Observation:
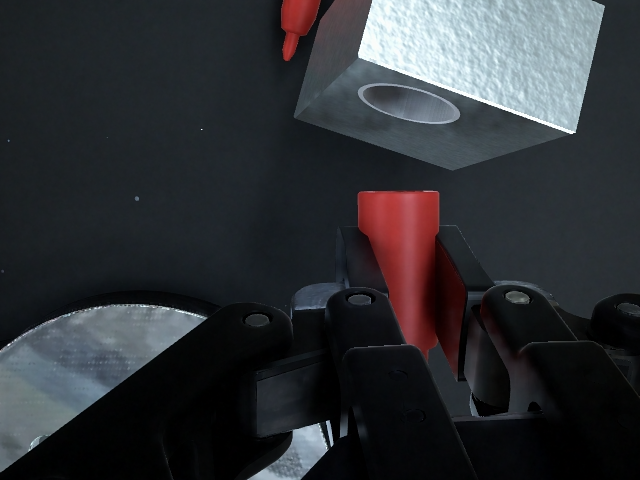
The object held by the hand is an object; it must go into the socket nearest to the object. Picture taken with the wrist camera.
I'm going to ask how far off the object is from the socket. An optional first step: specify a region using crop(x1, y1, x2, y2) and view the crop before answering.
crop(230, 20, 570, 360)
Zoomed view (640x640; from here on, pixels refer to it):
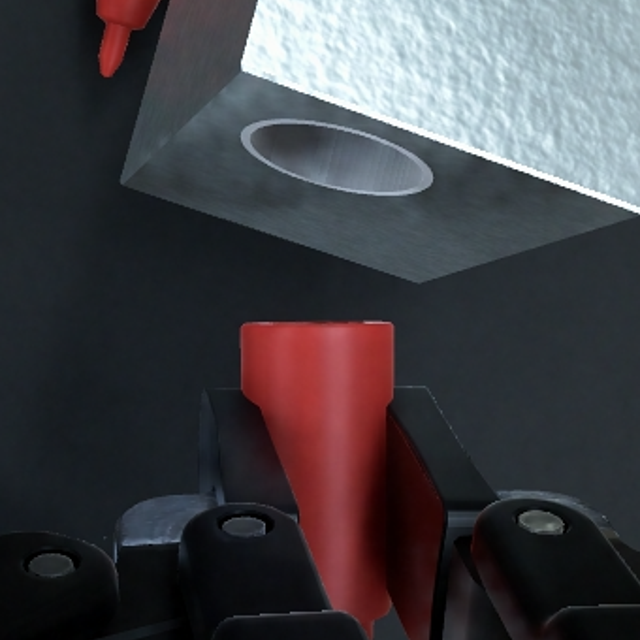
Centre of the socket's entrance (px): x=335, y=159
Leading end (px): x=316, y=322
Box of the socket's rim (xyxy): [249, 123, 422, 191]
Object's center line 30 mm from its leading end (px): x=317, y=558
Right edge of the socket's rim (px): x=422, y=180
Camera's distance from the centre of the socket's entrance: 17.9 cm
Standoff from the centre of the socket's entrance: 22.5 mm
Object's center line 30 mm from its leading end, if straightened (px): x=257, y=555
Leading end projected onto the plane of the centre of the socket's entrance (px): x=360, y=154
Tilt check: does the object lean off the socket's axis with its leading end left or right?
Left
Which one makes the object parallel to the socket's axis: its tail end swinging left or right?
Left
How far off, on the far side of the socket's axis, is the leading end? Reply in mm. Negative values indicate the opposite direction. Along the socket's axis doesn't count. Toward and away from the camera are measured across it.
-4.3
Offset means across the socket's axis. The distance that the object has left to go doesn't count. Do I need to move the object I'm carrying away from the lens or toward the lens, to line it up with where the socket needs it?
I need to move it away from the lens.
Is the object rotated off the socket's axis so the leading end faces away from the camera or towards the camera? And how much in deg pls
Towards, 12.4°
